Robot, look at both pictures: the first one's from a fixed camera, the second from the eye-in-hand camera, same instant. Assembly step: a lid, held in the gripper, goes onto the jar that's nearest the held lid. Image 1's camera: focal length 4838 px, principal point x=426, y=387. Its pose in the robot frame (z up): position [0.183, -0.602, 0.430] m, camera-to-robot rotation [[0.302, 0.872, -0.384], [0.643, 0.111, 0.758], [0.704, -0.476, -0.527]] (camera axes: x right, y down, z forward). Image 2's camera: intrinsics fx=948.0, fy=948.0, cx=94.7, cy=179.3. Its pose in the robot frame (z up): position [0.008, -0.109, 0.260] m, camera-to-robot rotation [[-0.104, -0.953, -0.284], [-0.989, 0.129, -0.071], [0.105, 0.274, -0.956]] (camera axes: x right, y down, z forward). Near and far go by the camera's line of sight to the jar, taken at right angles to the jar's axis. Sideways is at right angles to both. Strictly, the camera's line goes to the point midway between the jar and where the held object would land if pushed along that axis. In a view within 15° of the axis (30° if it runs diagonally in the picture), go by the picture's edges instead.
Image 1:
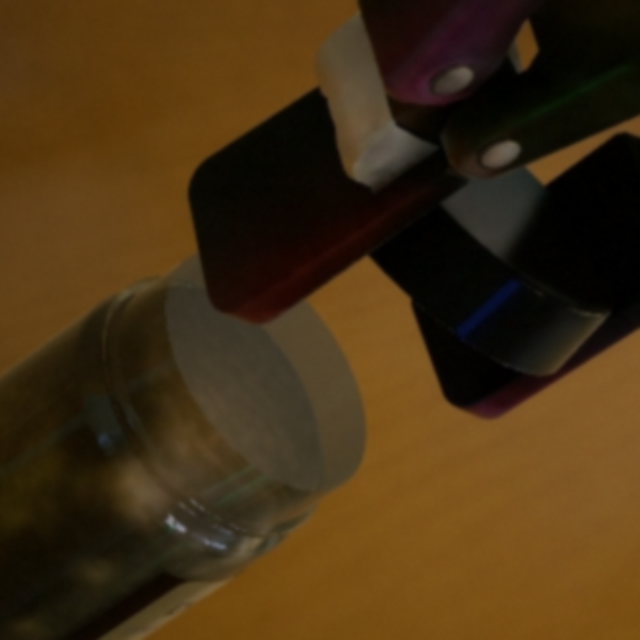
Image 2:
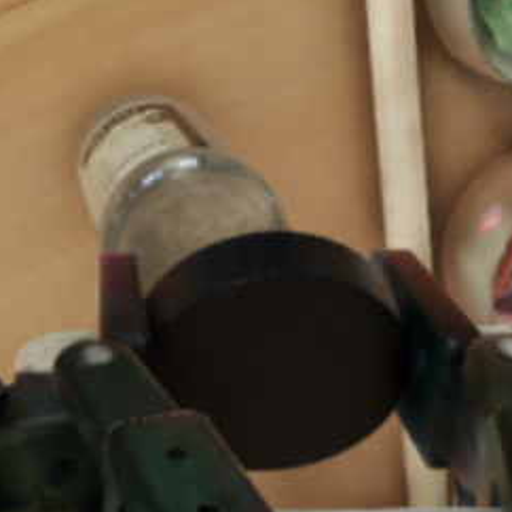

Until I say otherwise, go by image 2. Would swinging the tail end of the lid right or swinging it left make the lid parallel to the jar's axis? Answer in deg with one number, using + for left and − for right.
-5
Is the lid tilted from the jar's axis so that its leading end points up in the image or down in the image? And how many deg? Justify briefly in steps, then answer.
Leading end at x=263, y=334
10 mm back along its center line: x=273, y=378
If it were straight, that would be at x=281, y=362
The difference has a component of 17.2 px down in the image
At about 5.79 px/mm, that's 17.2 / 5.79 = 3.0 mm
Its tail end leans asin(3.0 / 10) = 17° that way, so its leading end points up in the image
Answer: up, 17°
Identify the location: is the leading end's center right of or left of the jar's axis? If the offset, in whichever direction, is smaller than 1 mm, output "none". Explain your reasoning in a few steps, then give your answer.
Leading end at x=263, y=334, jar at x=211, y=270
Gap along the axis ≈ 31.5 mm
Pushed straight on, it lands at x=220, y=266
Its miss has a component of 8.8 px right
Scale that way ≈ 4.96 px/mm
Offset = 8.8 / 4.96 = 1.8 mm
Answer: right
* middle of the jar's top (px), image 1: x=267, y=369
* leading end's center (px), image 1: x=431, y=251
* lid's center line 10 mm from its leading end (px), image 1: x=484, y=195
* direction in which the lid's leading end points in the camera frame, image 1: [-0.66, 0.69, 0.30]
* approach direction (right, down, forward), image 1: [-0.70, 0.48, 0.53]
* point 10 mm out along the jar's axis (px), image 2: x=222, y=289
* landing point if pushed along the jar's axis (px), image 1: x=259, y=371
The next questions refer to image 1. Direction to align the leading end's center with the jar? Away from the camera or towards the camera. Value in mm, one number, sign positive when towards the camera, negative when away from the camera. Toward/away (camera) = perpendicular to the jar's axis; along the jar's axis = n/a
-1.9
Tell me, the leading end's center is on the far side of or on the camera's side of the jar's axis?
camera's side
